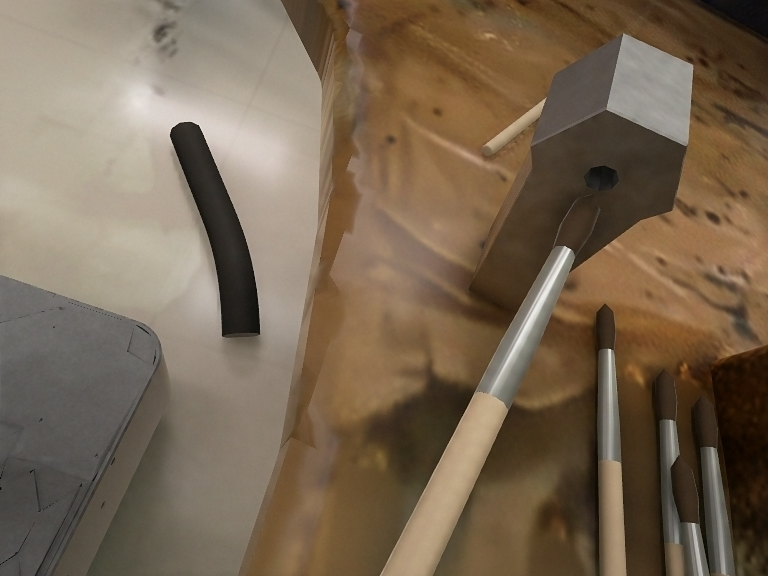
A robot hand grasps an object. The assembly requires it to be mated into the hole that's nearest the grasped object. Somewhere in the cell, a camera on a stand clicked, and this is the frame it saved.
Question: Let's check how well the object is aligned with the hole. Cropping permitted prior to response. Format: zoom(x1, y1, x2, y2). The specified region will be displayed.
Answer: zoom(530, 150, 650, 270)
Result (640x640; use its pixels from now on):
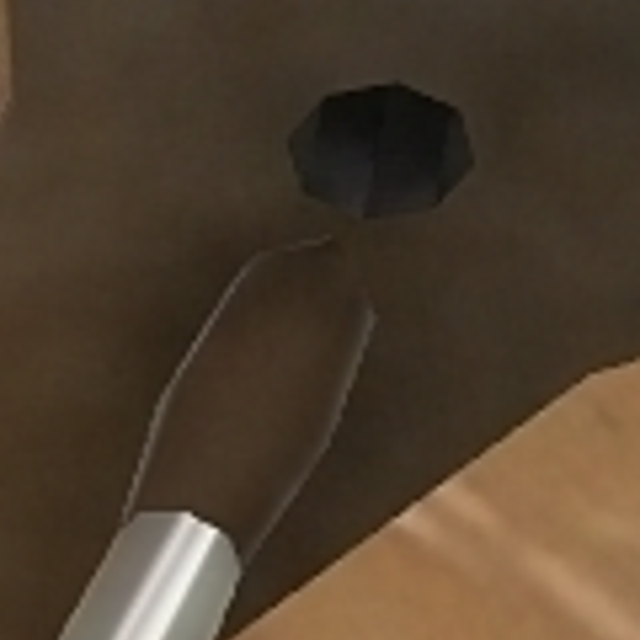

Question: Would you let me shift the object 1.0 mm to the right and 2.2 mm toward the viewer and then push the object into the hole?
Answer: No. Swing the object's tail end 9° to the right, pivoting on its leading end. Then make that move, and guide it straight in.
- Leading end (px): (333, 236)
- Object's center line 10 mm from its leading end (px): (251, 405)
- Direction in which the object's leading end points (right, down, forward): [0.51, -0.73, 0.45]
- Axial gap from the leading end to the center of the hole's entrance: 2.7 mm
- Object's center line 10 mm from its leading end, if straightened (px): (295, 411)
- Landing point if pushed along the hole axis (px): (343, 192)
